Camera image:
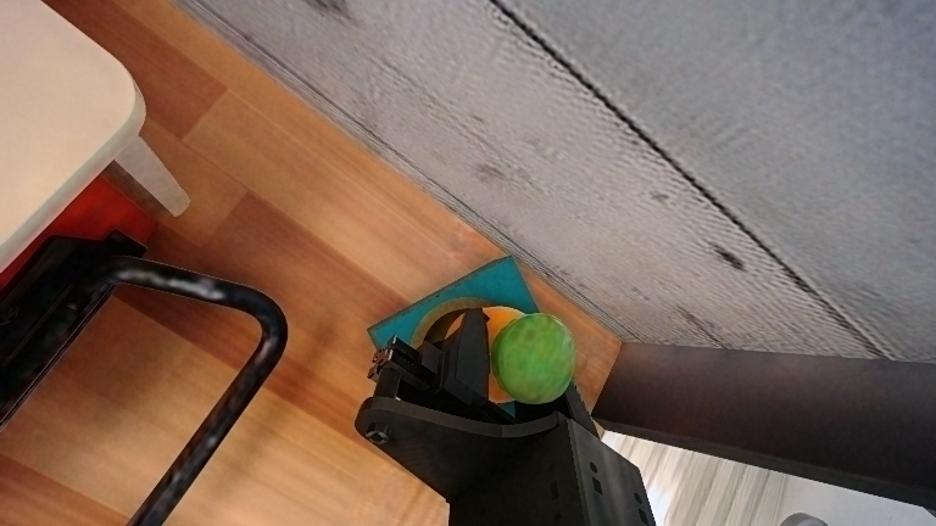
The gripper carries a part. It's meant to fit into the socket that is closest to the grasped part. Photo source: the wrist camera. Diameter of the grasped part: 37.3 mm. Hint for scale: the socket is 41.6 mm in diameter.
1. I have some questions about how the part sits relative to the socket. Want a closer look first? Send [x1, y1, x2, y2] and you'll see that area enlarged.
[390, 240, 590, 440]
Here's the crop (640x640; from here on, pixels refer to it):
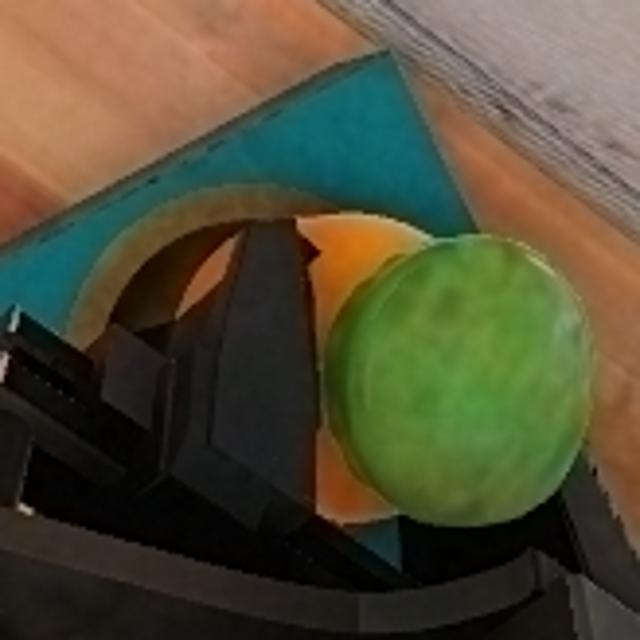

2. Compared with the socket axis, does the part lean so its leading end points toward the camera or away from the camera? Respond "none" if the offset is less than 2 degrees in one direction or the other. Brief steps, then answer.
If it were straight, the part would be seen about 23° from end-on
It's seen about 29° from end-on
Its tail end leans 29 - 23 = 6° away from the camera, so its leading end points toward the camera
Answer: Toward

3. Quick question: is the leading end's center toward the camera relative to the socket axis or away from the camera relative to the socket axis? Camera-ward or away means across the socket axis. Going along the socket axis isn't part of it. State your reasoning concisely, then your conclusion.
Leading end at [295, 357], socket at [249, 377]
Gap along the axis ≈ 2.0 mm
Pushed straight in, it lands at [289, 356]
Its miss has a component of 35.6 px away from the camera
Scale that way ≈ 7.05 px/mm
Offset = 35.6 / 7.05 = 5.0 mm
Answer: Away
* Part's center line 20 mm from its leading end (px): [374, 368]
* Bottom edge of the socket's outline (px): [220, 539]
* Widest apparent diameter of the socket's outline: 322 px
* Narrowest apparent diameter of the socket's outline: 294 px
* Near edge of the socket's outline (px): [98, 349]
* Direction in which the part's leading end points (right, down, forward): [-0.45, 0.09, 0.89]
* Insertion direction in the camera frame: [-0.35, 0.10, 0.93]
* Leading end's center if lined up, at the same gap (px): [255, 378]
